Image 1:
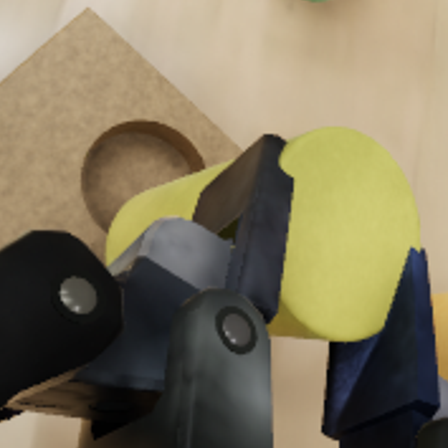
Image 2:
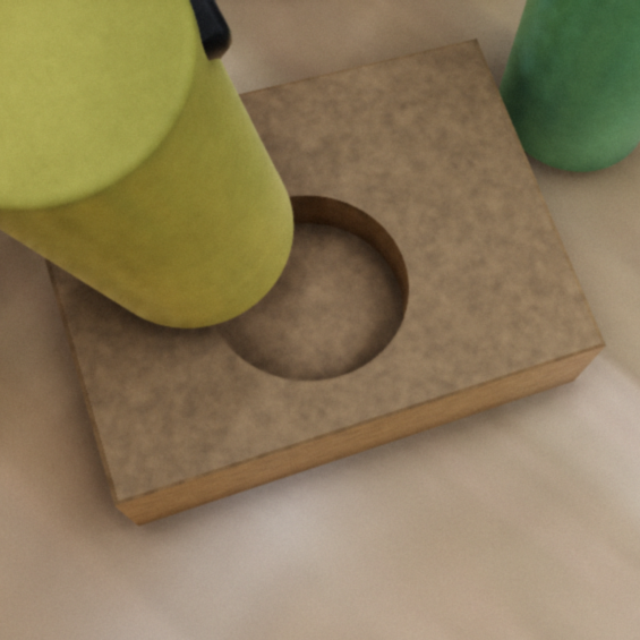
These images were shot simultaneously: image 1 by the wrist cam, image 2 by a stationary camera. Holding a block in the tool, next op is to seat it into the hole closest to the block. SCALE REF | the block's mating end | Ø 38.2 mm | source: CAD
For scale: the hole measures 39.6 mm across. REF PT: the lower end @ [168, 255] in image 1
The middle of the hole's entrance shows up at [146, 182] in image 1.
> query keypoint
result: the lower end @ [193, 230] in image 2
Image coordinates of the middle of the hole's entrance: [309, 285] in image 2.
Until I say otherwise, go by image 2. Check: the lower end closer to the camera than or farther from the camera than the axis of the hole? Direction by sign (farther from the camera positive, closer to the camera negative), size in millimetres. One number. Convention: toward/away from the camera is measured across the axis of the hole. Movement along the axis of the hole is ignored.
+10.5
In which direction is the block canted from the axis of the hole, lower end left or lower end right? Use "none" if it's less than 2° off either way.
Right
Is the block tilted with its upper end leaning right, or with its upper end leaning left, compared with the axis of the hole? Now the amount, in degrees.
9° left
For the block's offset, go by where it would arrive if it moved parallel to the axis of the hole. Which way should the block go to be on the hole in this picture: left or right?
right
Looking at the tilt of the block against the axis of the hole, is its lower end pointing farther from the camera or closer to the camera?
Farther
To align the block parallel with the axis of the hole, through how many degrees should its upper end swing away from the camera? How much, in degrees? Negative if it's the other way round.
+7
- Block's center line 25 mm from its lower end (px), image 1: [213, 250]
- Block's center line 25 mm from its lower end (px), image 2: [153, 187]
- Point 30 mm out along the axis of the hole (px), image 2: [308, 220]
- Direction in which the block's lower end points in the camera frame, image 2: [-0.01, 0.15, 0.99]
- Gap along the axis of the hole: 8.2 mm
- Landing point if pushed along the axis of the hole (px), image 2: [198, 248]
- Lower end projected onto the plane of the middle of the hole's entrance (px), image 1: [161, 257]
